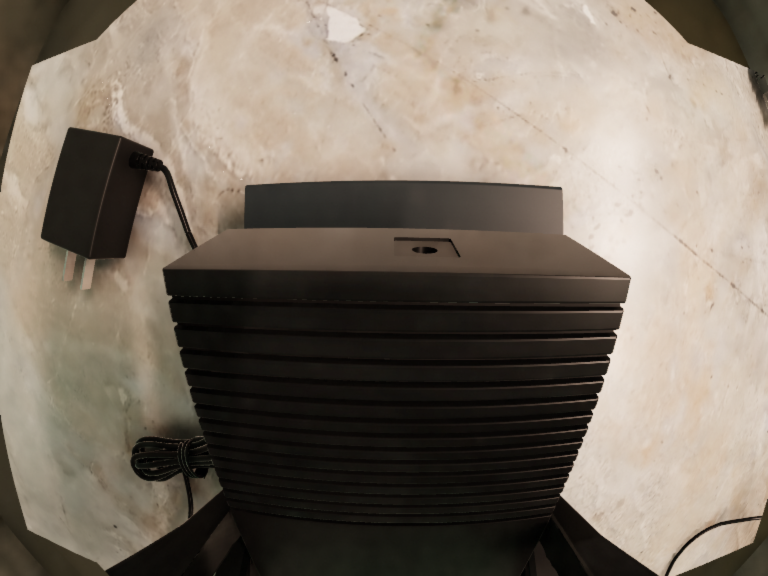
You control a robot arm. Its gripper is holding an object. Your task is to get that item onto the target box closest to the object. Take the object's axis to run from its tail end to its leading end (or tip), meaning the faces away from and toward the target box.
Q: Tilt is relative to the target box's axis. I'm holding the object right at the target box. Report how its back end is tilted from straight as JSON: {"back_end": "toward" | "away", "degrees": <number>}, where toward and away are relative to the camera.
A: {"back_end": "away", "degrees": 16}

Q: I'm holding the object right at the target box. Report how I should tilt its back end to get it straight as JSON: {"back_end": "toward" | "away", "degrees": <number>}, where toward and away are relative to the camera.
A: {"back_end": "toward", "degrees": 16}

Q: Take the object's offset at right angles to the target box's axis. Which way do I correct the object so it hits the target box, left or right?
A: right

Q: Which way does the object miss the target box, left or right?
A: left

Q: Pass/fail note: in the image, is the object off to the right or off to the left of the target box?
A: Off to the left

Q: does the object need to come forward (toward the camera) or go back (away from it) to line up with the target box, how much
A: forward, 5.9 mm
